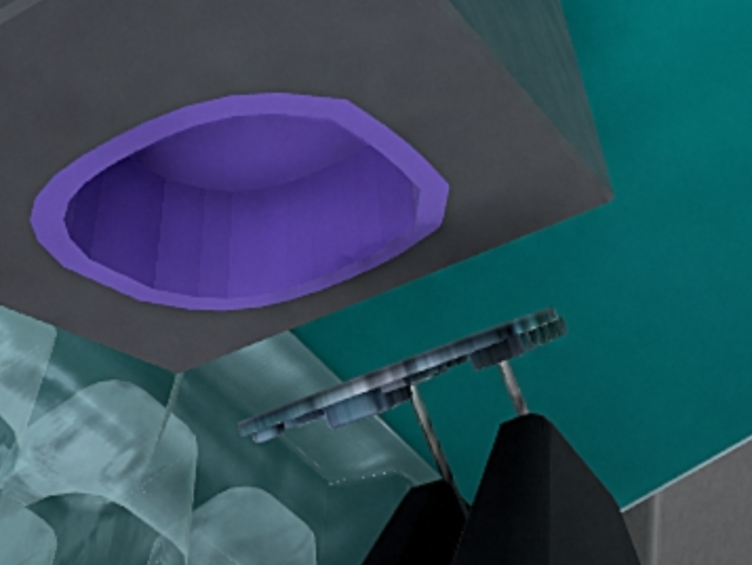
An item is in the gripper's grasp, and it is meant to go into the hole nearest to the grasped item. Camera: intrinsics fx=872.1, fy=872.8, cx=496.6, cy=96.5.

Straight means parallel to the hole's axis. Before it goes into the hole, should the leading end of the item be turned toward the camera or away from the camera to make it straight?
away

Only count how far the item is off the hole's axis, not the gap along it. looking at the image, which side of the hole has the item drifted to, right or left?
right

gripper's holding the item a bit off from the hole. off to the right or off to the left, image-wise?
to the right

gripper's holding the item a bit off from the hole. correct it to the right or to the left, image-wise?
to the left

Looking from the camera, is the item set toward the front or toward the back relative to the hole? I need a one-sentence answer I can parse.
It is set toward the front.

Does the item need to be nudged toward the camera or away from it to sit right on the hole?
Away from it

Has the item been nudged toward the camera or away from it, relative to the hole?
Toward it

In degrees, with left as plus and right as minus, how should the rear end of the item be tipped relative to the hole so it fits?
+15°

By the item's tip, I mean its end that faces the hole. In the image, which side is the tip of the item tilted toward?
Left
